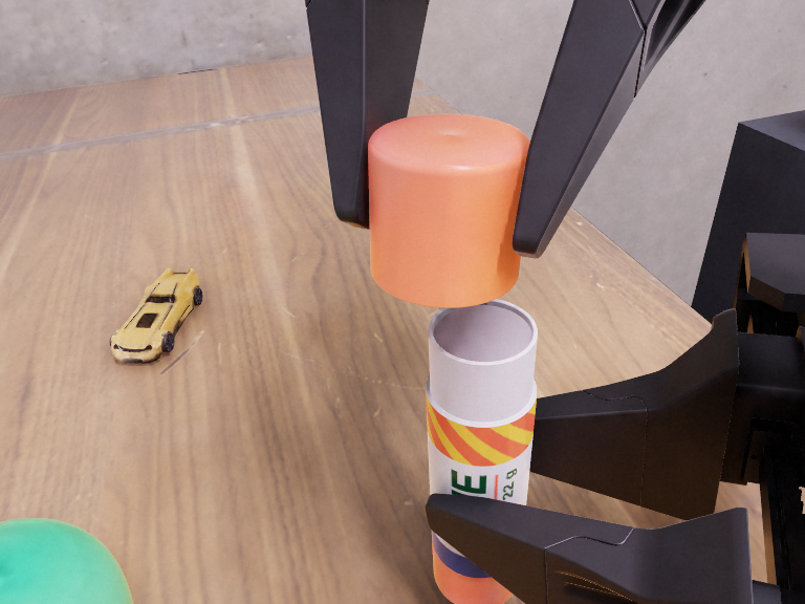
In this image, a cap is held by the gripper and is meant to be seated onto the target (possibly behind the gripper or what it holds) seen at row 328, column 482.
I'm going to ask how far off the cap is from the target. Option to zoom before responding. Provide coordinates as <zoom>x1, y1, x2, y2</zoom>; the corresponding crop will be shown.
<zoom>210, 50, 700, 540</zoom>
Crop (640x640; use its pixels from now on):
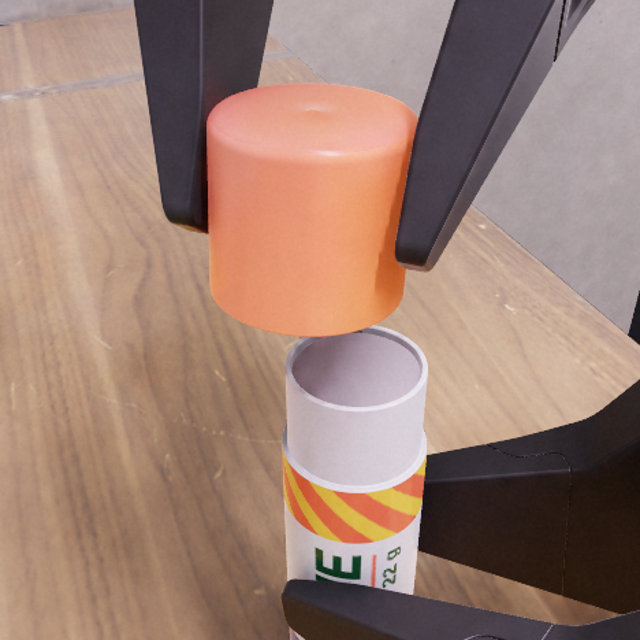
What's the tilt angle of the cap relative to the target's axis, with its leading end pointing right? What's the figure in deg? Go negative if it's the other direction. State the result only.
-3
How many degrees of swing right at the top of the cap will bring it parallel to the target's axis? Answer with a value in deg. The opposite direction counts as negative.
-3
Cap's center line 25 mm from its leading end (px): [313, 111]
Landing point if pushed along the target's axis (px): [308, 419]
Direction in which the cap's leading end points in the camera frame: [0.00, 0.84, 0.55]
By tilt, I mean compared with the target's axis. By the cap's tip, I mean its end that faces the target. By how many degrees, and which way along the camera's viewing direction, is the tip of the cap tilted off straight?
2° toward the camera
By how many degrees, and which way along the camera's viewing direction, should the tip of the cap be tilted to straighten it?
2° away from the camera
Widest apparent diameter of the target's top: 144 px
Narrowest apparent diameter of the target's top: 87 px
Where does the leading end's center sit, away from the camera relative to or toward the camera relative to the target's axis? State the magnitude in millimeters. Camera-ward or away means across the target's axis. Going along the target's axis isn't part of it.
Toward, 14.7 mm
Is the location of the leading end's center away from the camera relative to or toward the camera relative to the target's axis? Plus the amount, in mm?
Toward, 14.7 mm
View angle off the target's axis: 52°
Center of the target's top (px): [355, 363]
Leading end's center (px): [306, 284]
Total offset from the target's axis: 16.6 mm
